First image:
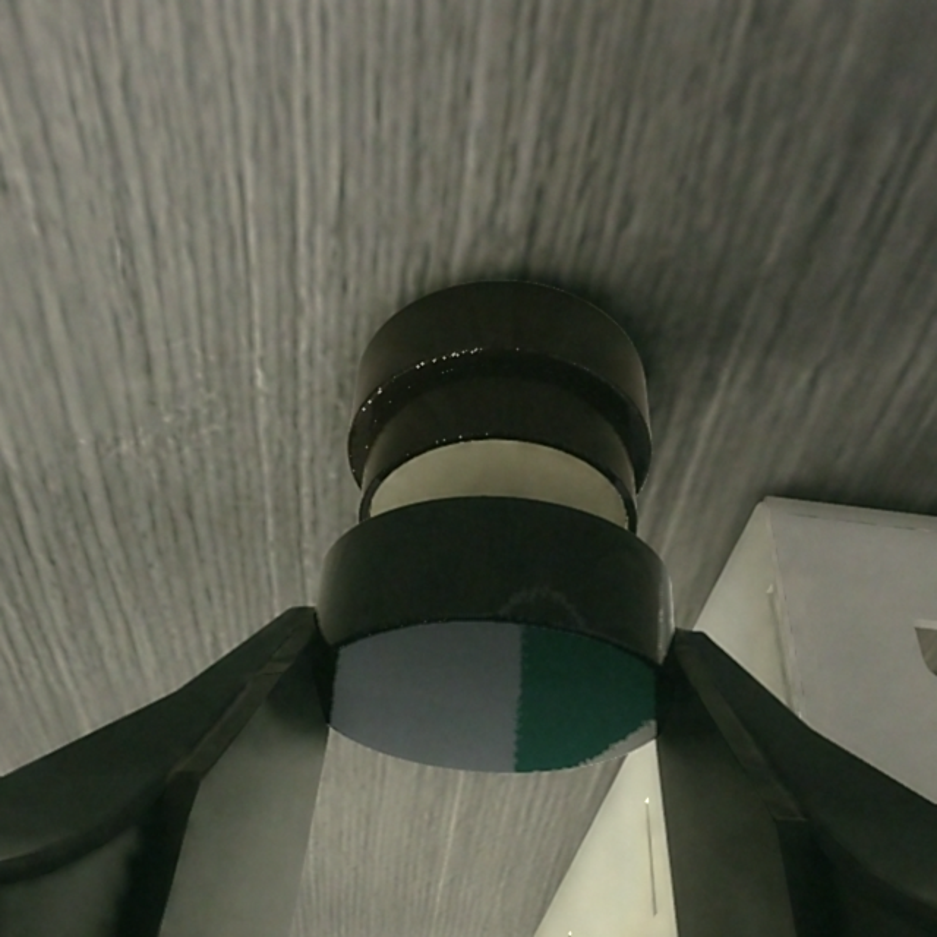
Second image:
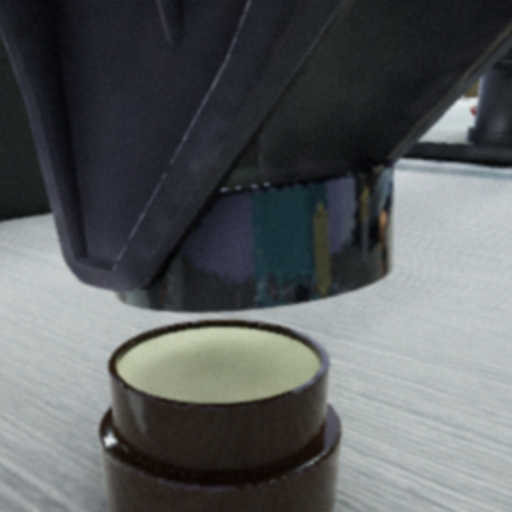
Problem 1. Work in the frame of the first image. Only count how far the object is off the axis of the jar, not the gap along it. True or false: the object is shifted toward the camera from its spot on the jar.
True

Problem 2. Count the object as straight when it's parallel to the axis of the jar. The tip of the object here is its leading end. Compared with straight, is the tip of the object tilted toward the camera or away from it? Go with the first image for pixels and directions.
The tip is tilted 6.8° toward the camera.

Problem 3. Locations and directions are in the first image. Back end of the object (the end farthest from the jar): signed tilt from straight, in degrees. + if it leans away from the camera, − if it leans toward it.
6.8°

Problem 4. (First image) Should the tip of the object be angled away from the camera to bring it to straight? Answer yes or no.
yes
